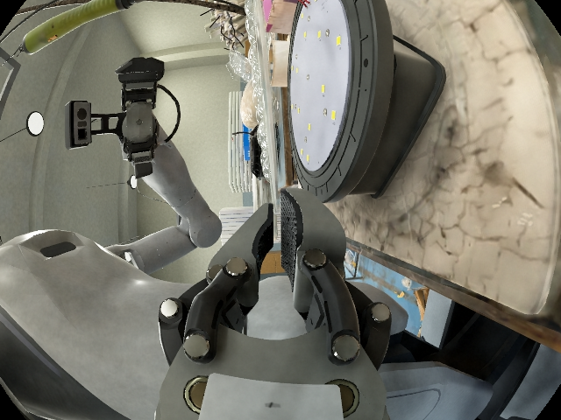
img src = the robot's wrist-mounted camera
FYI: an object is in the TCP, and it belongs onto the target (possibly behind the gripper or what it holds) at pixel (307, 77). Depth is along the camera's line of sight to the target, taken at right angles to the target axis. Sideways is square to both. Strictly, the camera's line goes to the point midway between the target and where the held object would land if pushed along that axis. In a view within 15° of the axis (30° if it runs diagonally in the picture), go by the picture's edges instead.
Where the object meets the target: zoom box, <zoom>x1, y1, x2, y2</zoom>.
<zoom>110, 0, 430, 320</zoom>
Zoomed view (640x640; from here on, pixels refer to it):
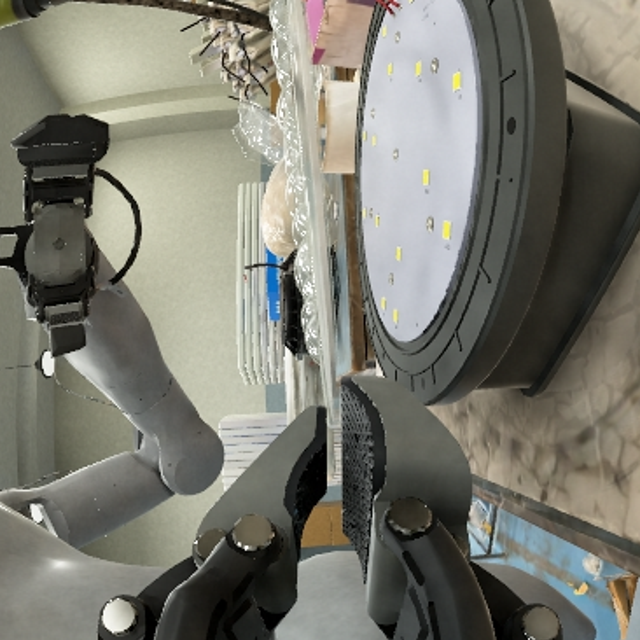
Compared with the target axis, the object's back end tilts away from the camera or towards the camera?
away
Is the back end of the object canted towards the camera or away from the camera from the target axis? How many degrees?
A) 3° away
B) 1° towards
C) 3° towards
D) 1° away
A
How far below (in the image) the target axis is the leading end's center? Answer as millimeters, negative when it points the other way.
8.6
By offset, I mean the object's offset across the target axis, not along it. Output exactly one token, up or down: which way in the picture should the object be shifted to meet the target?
up
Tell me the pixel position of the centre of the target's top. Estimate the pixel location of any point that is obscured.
[394, 154]
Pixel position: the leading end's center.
[309, 172]
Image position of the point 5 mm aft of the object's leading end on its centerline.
[296, 174]
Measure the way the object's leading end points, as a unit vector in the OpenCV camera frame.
[0.99, -0.12, 0.03]
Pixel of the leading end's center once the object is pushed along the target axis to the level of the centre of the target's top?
[394, 175]
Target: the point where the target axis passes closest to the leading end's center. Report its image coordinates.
[309, 152]
